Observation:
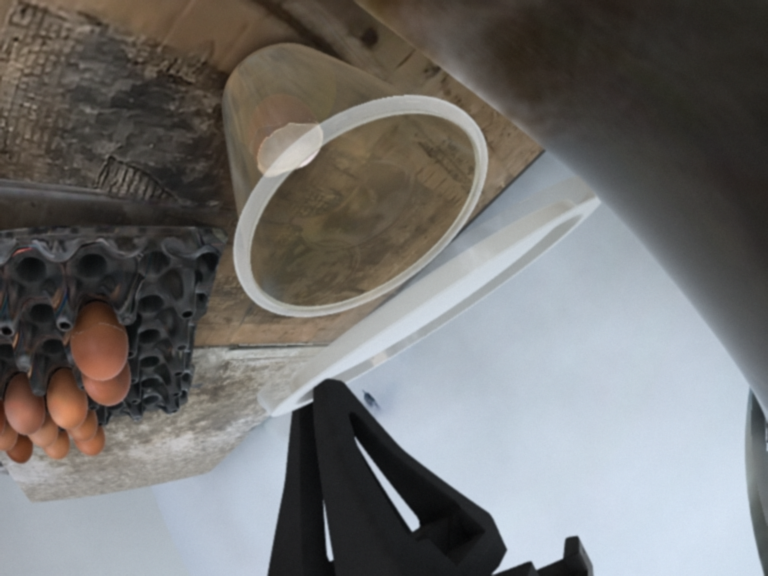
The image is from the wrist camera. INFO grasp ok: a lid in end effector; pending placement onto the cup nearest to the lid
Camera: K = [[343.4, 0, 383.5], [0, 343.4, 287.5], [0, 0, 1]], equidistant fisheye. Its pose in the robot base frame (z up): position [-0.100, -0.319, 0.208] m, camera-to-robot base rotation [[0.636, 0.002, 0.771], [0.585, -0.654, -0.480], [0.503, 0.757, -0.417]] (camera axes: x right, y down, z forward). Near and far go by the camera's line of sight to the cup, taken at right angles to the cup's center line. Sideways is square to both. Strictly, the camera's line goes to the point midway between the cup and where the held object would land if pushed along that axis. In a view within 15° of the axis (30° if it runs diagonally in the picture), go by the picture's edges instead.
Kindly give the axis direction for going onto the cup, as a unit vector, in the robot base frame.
[0.00, 0.00, -1.00]
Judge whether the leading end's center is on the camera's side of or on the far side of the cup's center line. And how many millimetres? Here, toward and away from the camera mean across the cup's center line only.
13.5 mm to the camera's side
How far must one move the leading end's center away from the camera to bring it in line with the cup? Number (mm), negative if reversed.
13.5
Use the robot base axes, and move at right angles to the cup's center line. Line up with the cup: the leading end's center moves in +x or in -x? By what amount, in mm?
11.5 mm +x
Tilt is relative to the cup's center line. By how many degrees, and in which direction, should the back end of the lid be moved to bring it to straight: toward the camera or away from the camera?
12.0°, toward the camera
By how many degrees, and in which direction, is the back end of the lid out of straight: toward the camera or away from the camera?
12.0°, away from the camera
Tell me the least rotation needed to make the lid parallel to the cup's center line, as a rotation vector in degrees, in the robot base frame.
[-7, -10, 0]
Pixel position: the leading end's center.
(435, 302)
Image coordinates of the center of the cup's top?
(378, 231)
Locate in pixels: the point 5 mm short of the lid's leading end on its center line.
(444, 316)
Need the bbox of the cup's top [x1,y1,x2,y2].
[236, 101, 489, 318]
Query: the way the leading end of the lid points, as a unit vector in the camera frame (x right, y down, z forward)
[-0.52, -0.82, 0.22]
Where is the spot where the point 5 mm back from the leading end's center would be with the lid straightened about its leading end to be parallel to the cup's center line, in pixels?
(445, 315)
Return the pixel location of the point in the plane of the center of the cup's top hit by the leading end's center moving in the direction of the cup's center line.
(368, 212)
